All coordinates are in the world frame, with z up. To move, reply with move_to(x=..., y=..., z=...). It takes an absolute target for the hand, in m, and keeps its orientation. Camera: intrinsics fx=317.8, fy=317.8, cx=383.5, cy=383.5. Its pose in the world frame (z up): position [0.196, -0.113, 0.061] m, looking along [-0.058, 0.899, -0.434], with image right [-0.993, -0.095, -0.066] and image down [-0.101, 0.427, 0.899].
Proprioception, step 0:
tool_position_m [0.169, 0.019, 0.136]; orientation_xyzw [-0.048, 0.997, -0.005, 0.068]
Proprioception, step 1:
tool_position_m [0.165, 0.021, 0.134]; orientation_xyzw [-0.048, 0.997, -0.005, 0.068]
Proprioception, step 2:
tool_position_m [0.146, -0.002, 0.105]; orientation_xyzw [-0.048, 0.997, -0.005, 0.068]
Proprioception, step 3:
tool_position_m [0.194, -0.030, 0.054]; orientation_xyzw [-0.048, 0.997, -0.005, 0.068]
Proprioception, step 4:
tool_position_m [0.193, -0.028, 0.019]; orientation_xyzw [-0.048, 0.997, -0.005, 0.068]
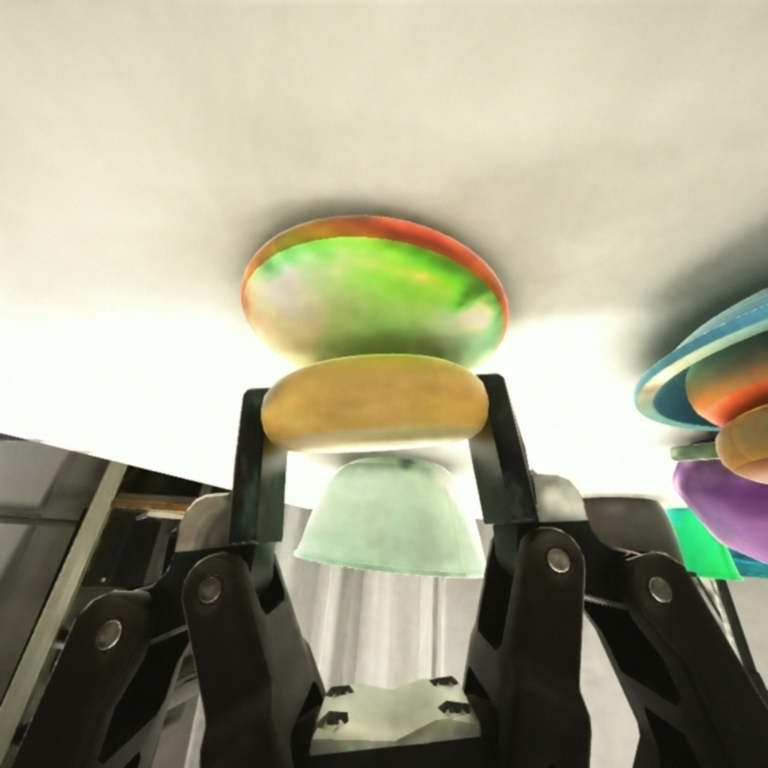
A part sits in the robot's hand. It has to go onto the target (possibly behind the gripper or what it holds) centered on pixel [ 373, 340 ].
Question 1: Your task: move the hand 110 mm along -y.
move_to(x=0.193, y=-0.138, z=0.019)
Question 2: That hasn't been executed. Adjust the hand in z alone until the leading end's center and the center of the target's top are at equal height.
move_to(x=0.193, y=-0.028, z=0.009)
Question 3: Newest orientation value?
[-0.048, 0.997, -0.005, 0.068]
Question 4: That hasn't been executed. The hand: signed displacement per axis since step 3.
[-0.001, 0.002, -0.035]
